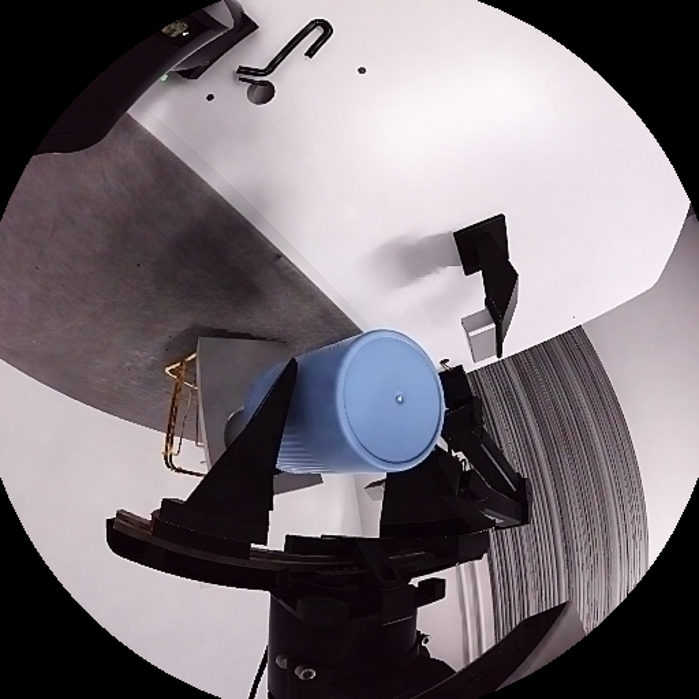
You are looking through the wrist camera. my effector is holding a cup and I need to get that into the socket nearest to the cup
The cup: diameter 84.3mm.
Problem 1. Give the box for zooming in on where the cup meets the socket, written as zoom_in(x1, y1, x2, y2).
zoom_in(130, 280, 460, 610)
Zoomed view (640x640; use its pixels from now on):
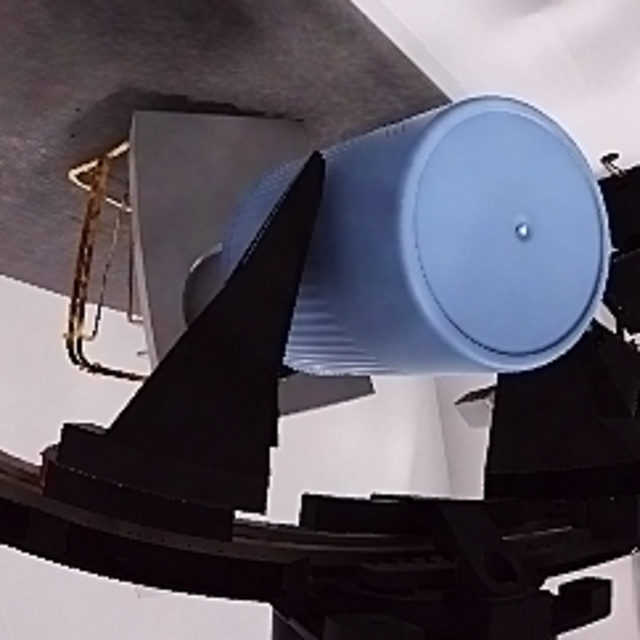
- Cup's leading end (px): (330, 264)
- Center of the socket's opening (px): (257, 308)
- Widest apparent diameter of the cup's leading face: 218 px
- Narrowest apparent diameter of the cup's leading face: 203 px
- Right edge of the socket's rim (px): (325, 324)
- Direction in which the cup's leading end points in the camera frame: [-0.52, 0.29, 0.80]
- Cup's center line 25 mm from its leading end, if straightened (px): (360, 242)
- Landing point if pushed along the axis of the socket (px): (253, 321)

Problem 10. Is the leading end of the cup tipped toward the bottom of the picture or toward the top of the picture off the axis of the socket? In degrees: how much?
15° up

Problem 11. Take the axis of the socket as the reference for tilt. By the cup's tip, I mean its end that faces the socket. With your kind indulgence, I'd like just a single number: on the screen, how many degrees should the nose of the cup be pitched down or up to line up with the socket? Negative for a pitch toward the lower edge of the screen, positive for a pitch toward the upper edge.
-15°

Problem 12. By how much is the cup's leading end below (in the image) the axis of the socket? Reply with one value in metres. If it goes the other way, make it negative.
0.0086

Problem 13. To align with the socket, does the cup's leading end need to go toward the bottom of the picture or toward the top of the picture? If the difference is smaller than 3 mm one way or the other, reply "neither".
Up
